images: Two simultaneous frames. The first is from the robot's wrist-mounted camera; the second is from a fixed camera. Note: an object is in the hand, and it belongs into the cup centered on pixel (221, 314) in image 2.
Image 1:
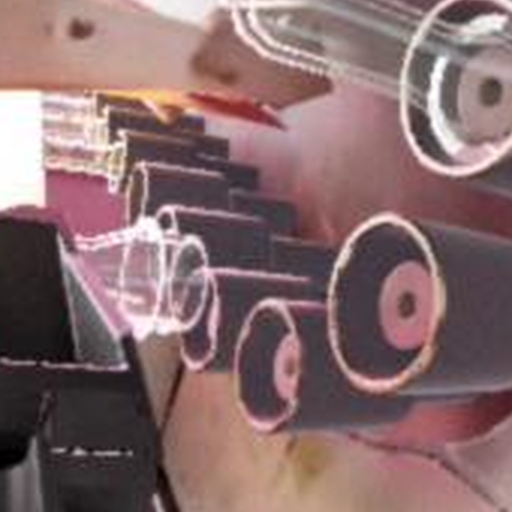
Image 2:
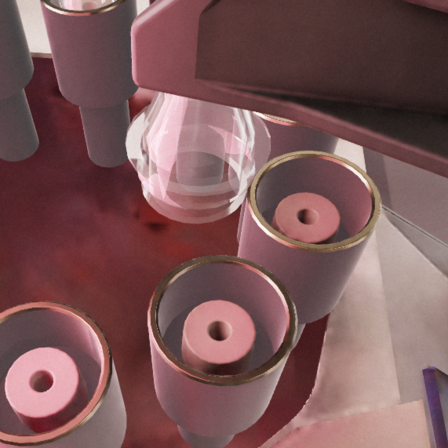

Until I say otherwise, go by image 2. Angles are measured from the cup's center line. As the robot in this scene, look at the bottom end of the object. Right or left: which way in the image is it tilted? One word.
left
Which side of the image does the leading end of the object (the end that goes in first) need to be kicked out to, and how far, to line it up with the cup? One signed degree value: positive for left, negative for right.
-2°
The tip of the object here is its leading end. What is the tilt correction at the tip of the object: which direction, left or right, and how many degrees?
Right, 2°
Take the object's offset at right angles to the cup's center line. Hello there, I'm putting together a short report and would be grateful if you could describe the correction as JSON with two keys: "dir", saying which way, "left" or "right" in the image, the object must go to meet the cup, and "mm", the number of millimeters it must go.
{"dir": "right", "mm": 9}
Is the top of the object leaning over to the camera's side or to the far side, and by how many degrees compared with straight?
To the far side, 2 degrees.
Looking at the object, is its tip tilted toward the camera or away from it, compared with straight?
toward
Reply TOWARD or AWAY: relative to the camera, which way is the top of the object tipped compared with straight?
AWAY
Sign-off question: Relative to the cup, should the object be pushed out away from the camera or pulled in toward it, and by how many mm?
In toward the camera, 20 mm
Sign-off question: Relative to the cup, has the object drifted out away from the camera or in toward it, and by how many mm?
Out away from the camera, 20 mm
